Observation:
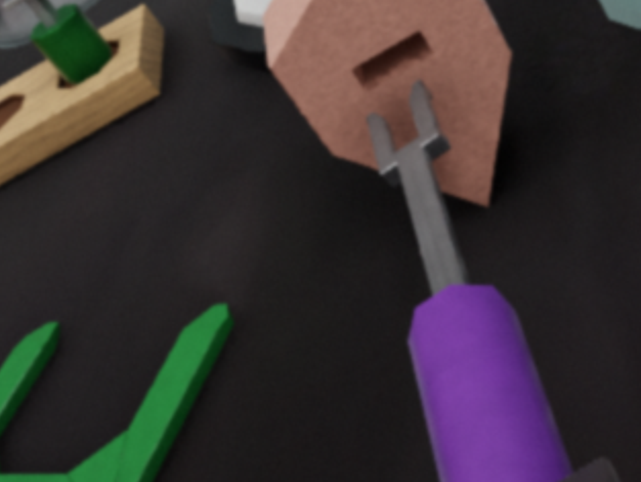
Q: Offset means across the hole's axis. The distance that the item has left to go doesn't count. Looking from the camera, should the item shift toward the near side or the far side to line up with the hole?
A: Near side

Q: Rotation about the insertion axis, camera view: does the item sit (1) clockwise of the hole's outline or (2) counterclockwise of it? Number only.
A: 2

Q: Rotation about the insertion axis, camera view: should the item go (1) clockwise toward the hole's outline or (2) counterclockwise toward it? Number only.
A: 1

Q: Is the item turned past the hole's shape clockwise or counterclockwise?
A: counterclockwise
